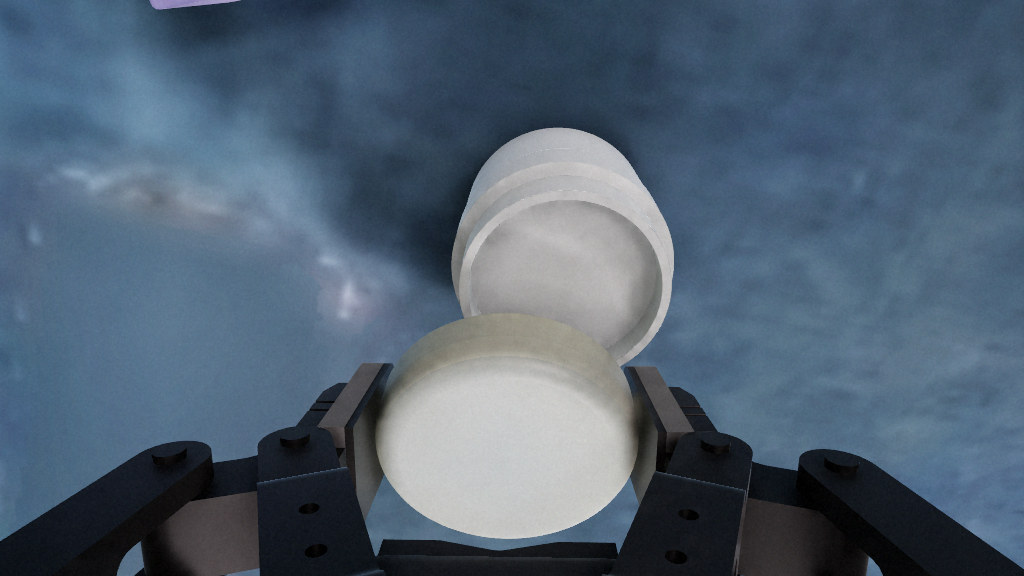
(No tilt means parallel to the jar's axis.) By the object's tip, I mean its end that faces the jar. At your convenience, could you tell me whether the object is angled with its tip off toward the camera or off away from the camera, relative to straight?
Toward
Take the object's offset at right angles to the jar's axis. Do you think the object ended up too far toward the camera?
No
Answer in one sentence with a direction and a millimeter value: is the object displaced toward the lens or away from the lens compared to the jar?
It is displaced 28.2 mm away from the lens.
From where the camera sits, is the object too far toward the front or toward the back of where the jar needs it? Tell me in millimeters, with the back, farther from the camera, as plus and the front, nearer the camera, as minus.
+28.2 mm
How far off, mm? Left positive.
12.8 mm
